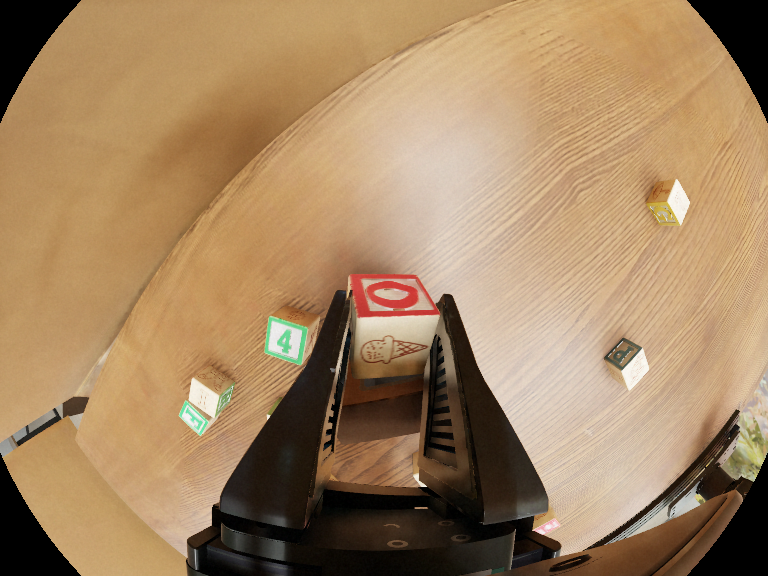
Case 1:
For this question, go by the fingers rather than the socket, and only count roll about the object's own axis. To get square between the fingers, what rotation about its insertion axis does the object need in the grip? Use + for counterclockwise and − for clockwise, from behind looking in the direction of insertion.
-12°
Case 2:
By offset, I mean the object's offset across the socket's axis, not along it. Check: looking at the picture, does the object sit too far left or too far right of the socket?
Too far left
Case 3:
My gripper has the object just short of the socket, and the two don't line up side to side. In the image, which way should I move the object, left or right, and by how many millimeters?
Right, 6.8 mm
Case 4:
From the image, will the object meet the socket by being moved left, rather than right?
No
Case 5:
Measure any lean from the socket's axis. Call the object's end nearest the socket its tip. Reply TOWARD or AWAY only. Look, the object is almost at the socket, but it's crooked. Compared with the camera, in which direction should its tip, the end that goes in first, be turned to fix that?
TOWARD
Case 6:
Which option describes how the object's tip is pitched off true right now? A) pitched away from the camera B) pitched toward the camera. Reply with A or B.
A
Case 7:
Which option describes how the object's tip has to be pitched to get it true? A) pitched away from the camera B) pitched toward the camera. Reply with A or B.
B
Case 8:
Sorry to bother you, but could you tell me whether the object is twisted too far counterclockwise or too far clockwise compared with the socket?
Counterclockwise
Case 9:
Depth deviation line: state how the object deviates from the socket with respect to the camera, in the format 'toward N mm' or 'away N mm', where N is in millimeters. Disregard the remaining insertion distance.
toward 13.7 mm
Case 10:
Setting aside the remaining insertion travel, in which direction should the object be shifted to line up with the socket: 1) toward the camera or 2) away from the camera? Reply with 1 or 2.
2
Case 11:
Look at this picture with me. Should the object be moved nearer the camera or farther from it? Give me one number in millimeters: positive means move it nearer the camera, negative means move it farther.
-13.7 mm
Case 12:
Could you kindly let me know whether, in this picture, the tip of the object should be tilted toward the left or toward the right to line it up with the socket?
The tip should be tilted toward the right.
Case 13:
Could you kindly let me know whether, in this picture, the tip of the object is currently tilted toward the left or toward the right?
The tip is tilted toward the left.
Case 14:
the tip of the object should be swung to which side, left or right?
right
